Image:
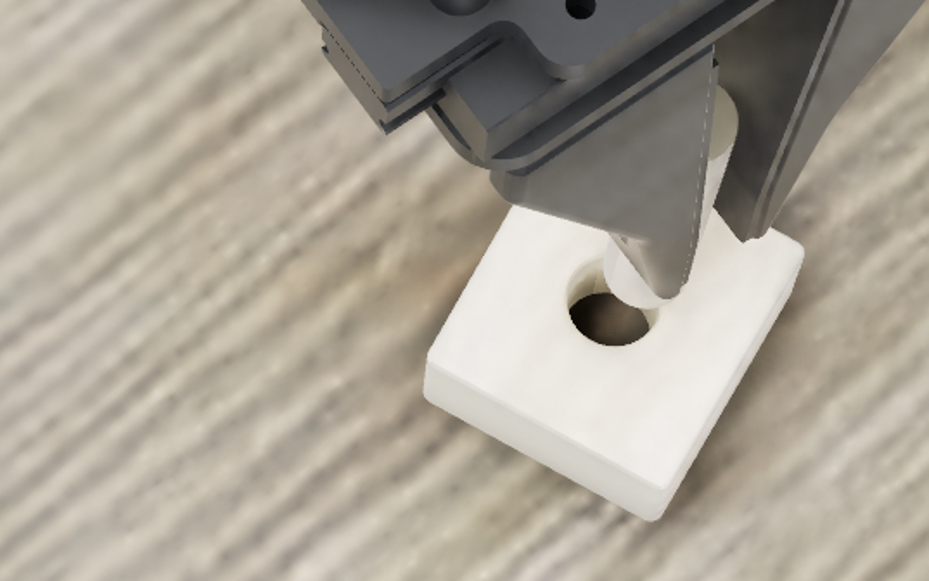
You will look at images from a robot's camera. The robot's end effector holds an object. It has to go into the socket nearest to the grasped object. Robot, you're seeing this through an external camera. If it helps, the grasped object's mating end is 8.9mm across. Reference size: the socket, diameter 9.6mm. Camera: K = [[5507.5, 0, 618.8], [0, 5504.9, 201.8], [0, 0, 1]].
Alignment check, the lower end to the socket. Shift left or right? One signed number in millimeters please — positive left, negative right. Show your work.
Lower end at [646, 268], socket at [614, 299]
Gap along the axis ≈ 8.5 mm
Pushed straight in, it lands at [640, 291]
Its miss has a component of 23.4 px right
Scale that way ≈ 9.76 px/mm
Offset = 23.4 / 9.76 = 2.4 mm
Answer: +2.4

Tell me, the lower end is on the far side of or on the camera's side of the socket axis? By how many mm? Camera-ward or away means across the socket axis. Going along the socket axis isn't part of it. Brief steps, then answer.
Lower end at [646, 268], socket at [614, 299]
Gap along the axis ≈ 8.5 mm
Pushed straight in, it lands at [640, 291]
Its miss has a component of 14.0 px away from the camera
Scale that way ≈ 9.37 px/mm
Offset = 14.0 / 9.37 = 1.5 mm
Answer: 1.5 mm to the far side

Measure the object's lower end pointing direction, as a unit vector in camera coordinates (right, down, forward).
[-0.07, 0.30, 0.95]

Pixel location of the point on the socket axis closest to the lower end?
[619, 276]

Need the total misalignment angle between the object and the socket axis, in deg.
1

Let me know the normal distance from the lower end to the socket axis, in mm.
2.8
